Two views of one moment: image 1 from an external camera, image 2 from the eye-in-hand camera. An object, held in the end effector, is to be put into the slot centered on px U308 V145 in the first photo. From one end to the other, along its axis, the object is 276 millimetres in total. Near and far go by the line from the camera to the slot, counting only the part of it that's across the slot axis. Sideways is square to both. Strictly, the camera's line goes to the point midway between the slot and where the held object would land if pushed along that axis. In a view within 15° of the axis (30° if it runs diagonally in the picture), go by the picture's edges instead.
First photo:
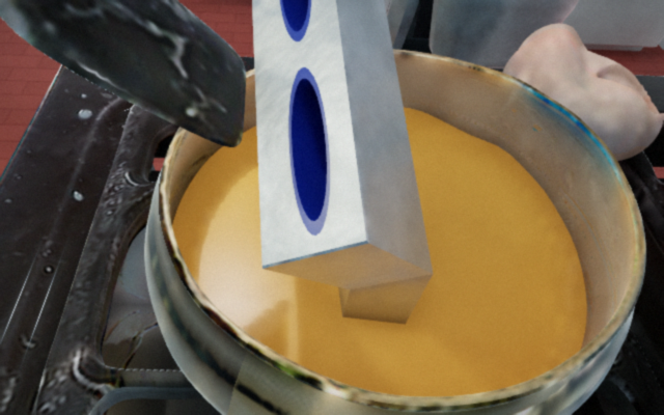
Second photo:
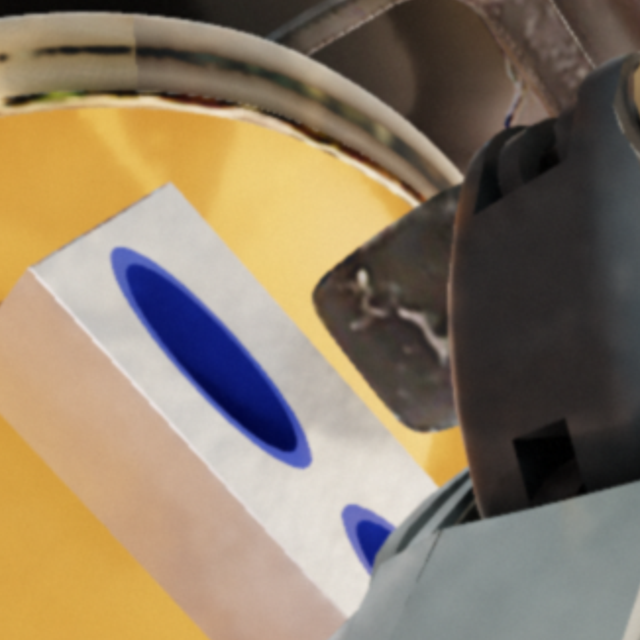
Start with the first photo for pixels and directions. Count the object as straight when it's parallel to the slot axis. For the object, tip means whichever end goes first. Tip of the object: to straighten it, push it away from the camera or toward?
Away
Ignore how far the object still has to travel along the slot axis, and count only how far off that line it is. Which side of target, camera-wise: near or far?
Far.
